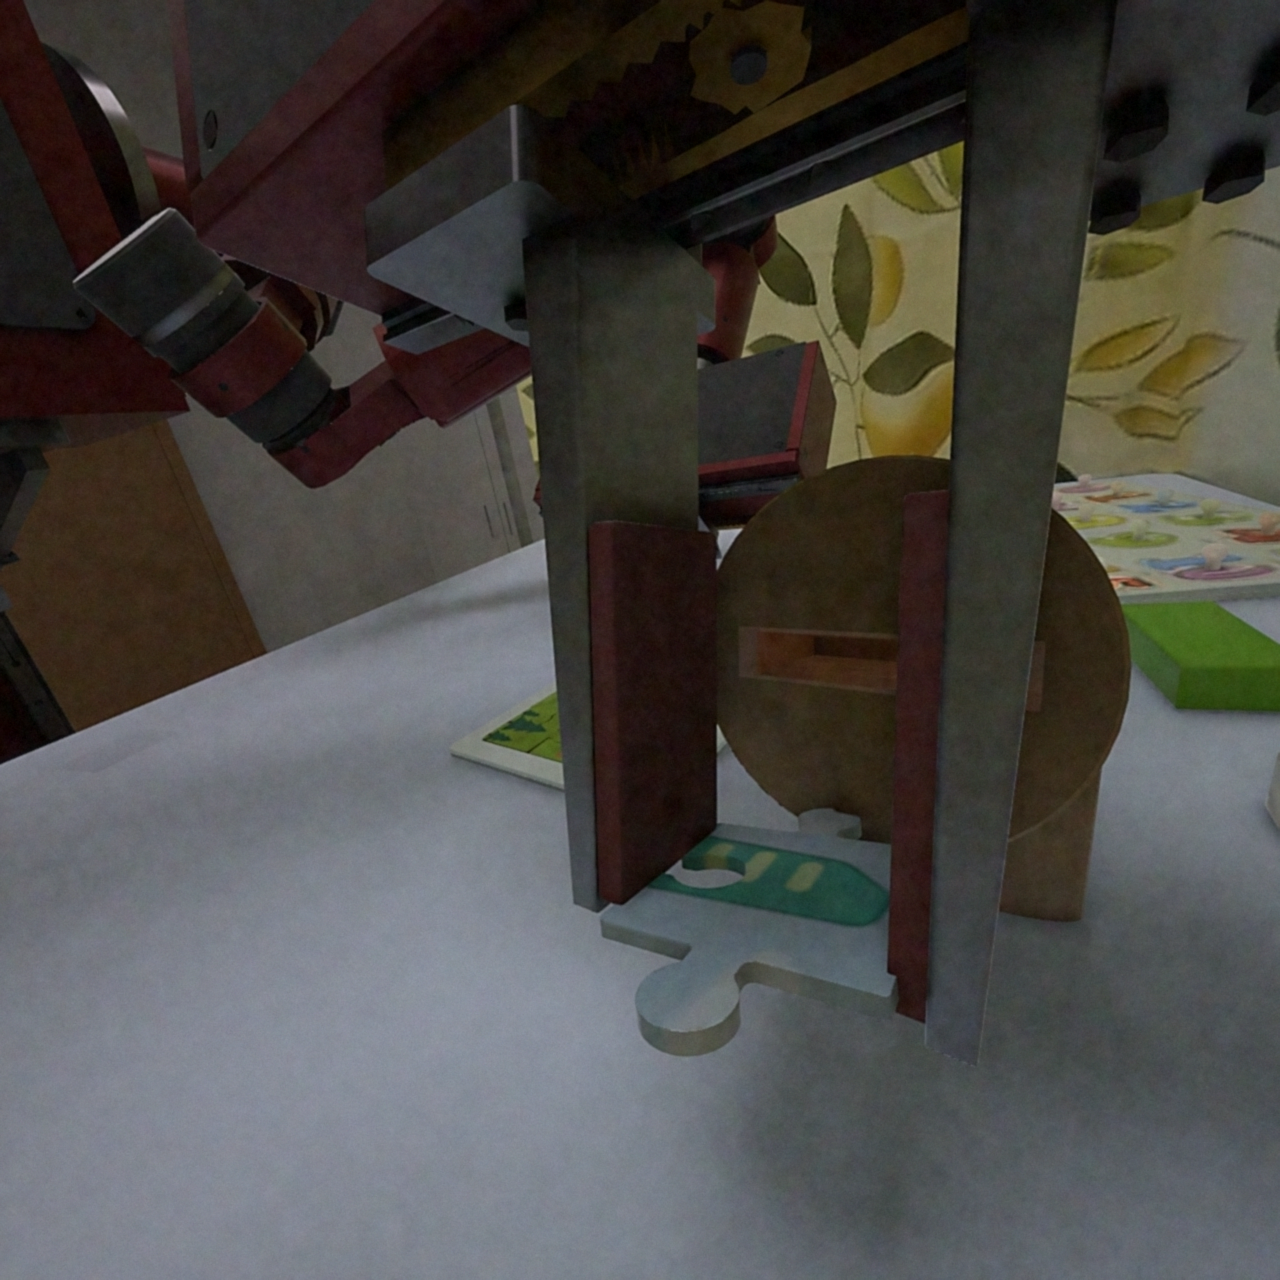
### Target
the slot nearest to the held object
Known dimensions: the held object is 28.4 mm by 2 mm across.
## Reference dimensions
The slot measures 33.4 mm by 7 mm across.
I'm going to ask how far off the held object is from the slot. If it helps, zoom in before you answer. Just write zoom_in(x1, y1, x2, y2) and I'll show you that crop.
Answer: zoom_in(430, 550, 1160, 1280)
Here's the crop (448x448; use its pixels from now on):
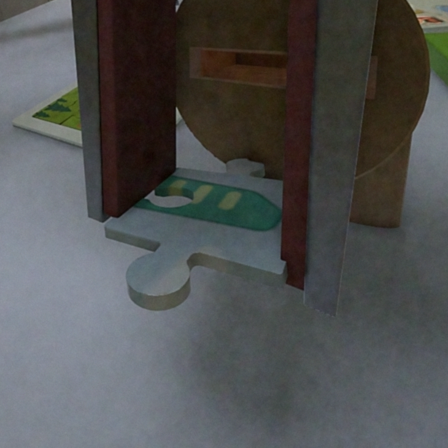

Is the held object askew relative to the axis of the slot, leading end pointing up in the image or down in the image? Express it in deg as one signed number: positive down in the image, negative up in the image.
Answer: +2

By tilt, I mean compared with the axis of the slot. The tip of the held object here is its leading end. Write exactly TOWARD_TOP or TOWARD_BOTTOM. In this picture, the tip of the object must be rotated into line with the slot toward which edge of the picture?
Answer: TOWARD_TOP

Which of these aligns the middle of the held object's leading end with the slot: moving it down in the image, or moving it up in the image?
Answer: Up

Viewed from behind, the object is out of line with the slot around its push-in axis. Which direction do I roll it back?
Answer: Clockwise

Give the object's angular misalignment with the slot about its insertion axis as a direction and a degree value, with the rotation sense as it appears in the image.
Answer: anticlockwise 7 deg

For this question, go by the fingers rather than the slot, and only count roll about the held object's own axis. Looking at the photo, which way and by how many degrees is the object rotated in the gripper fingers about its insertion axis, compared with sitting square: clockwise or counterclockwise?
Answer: counterclockwise, 7°

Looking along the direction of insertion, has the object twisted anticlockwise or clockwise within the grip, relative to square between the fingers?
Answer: anticlockwise

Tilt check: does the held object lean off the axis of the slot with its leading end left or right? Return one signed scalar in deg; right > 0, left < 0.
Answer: -5

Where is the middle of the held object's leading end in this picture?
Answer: [249, 162]

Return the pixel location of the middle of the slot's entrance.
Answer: [267, 68]

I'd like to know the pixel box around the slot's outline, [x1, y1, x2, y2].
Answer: [200, 49, 357, 93]

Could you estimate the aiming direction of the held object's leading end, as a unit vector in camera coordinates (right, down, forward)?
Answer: [0.56, -0.08, 0.82]

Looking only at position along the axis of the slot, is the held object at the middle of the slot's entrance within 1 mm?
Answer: Yes

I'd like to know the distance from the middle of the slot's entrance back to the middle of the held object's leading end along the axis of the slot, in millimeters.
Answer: 0.4 mm

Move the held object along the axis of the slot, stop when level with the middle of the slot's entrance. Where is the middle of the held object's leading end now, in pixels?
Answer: [250, 162]

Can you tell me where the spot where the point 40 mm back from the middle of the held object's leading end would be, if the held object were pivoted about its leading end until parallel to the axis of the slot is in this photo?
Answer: [154, 257]

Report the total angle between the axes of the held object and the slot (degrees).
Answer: 5°
